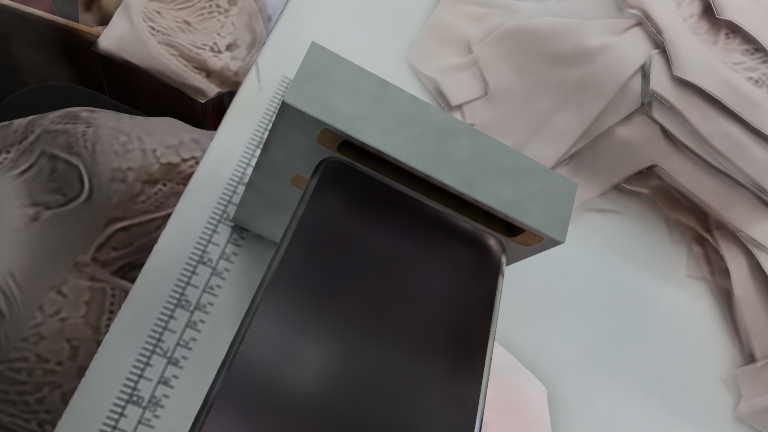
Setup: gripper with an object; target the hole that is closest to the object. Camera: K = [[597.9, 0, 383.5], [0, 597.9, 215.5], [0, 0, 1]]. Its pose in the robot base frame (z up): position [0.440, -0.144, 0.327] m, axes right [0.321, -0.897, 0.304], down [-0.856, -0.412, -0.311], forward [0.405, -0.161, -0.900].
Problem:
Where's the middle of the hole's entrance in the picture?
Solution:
[432, 191]
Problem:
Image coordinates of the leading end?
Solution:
[414, 201]
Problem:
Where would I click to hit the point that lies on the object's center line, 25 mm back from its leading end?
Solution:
[399, 253]
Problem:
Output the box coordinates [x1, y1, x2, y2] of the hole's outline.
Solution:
[334, 138, 527, 239]
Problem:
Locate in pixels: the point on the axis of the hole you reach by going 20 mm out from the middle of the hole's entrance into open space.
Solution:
[416, 238]
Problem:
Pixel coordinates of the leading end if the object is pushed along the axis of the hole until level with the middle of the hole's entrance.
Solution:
[419, 188]
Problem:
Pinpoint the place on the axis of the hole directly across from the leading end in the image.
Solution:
[427, 204]
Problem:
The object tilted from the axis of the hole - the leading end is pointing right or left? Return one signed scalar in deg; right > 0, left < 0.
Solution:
-2
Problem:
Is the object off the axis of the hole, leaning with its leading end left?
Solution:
Yes
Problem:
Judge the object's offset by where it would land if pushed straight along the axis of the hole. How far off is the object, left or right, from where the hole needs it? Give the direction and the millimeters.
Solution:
4.9 mm left
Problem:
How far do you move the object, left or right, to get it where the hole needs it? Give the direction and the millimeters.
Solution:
4.9 mm right
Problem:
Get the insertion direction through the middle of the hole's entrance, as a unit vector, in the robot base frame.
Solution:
[1.00, 0.00, 0.00]
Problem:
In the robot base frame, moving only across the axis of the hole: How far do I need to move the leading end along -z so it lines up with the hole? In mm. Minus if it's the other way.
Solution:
-2.1
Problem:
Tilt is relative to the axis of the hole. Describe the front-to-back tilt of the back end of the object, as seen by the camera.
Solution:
Leaning toward the camera
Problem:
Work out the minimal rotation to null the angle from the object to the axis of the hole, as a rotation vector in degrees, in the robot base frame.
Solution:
[0, -16, 2]
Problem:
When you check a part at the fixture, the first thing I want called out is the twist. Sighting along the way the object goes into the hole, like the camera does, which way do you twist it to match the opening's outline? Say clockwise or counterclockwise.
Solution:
clockwise
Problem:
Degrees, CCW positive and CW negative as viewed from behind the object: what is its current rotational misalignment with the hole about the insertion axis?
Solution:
3°
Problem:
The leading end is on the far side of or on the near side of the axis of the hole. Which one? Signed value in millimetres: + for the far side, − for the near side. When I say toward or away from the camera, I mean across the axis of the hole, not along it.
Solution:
1.0
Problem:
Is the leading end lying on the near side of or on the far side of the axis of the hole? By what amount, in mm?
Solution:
1.0 mm to the far side
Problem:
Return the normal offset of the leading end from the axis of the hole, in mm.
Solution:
5.0
